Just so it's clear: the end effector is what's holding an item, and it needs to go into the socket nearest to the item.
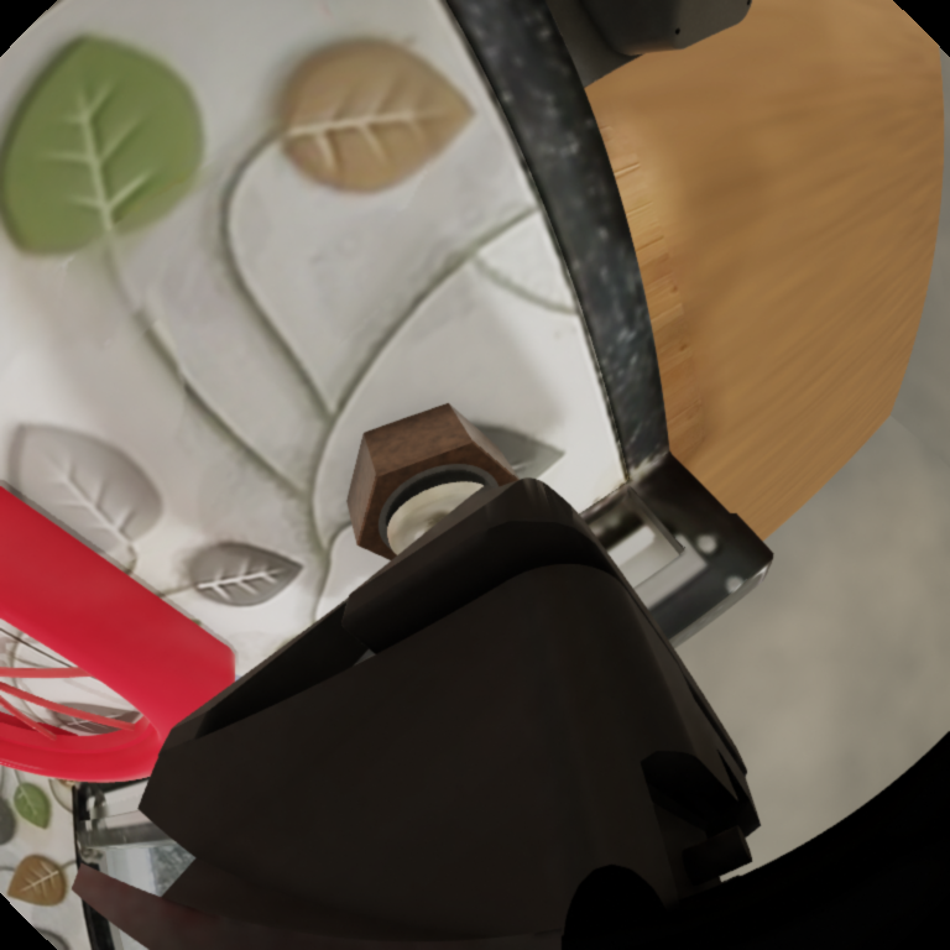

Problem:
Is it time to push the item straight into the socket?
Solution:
Not yet. Tilt the item's rear end 3.0° right and 8.1° toward the camera, pivoting on its leading end. Shift the item 3.6 mm away from the camera. Then slide it straight in.
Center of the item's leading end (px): [442, 518]
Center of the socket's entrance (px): [441, 515]
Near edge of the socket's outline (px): [424, 476]
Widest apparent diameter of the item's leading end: 116 px
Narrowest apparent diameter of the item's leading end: 63 px
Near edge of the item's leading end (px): [427, 486]
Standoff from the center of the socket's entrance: 4.3 mm
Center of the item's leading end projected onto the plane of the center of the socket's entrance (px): [437, 507]
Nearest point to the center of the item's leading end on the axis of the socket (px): [446, 526]
